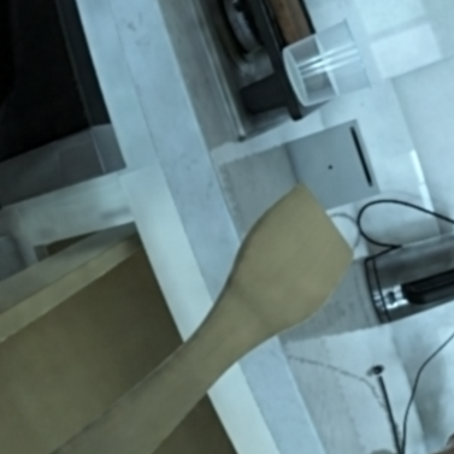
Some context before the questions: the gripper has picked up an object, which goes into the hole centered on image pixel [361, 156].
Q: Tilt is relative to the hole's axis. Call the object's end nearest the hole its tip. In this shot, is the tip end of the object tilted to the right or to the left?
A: It's tilted to the right.
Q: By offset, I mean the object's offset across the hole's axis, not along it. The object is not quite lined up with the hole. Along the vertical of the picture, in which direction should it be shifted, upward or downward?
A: Upward
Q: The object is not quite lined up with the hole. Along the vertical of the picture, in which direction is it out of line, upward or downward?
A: Downward
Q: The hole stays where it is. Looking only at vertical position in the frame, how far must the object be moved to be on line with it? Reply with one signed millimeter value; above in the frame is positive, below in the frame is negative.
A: +15.9 mm
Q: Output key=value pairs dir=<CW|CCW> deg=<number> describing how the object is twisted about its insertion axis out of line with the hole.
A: dir=CCW deg=16
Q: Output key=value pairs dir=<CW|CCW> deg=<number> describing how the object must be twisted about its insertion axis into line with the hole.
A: dir=CW deg=16
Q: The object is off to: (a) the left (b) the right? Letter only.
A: a
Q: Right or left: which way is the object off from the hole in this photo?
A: It's off to the left.
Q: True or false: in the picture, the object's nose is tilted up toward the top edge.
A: True
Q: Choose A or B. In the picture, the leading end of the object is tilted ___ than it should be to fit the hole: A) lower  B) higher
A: B
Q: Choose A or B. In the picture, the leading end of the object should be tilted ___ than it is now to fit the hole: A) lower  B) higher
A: A
